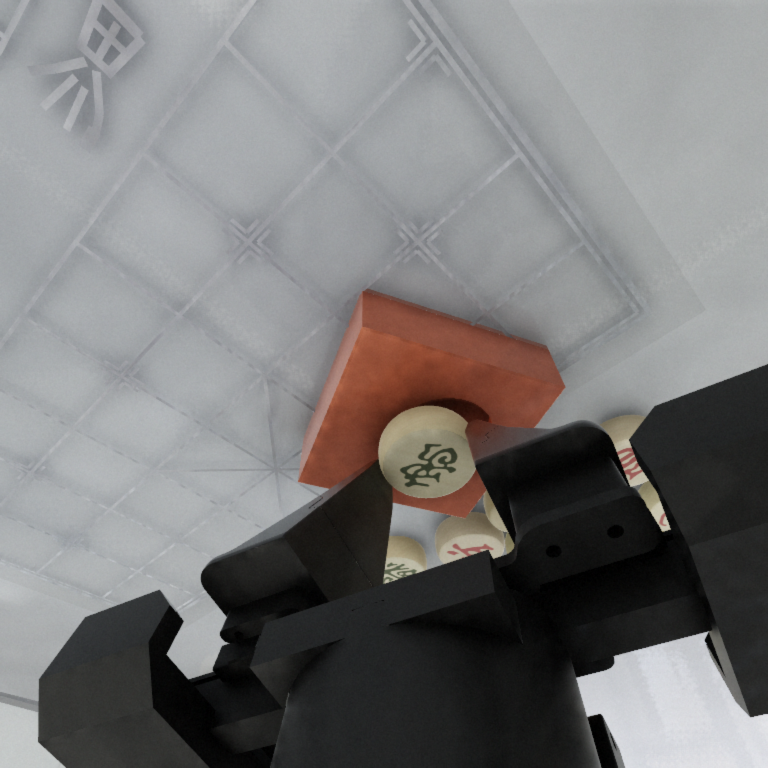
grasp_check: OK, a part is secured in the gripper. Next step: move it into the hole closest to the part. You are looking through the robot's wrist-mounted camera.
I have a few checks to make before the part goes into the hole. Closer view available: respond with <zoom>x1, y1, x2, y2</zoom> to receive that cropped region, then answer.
<zoom>300, 310, 560, 570</zoom>
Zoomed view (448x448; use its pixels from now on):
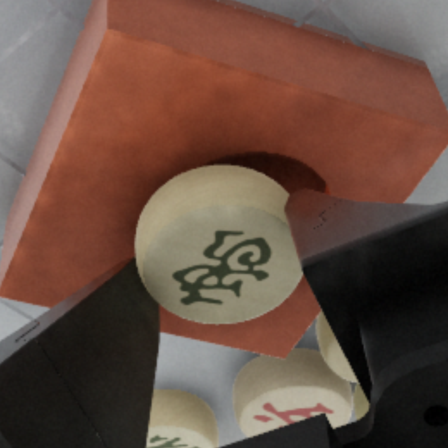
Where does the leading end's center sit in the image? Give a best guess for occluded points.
(217, 226)
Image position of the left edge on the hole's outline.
(165, 226)
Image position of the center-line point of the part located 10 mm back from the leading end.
(222, 257)
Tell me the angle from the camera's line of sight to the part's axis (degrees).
41
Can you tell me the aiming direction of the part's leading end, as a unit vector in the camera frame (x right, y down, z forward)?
[-0.02, -0.56, 0.83]
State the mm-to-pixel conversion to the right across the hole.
4.5
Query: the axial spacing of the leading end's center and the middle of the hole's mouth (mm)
2
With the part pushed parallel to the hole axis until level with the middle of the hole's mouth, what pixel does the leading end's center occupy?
(217, 219)
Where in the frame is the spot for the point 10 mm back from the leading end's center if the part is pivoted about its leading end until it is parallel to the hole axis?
(222, 260)
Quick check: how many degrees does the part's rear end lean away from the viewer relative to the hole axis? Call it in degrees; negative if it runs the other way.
-5
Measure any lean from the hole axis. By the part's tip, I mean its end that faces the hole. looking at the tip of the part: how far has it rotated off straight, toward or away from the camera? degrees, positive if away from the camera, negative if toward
+5°
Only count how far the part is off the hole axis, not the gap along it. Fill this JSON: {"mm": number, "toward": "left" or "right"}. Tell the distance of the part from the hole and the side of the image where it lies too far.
{"mm": 7, "toward": "left"}
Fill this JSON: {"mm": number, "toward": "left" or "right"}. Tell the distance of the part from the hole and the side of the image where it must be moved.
{"mm": 7, "toward": "right"}
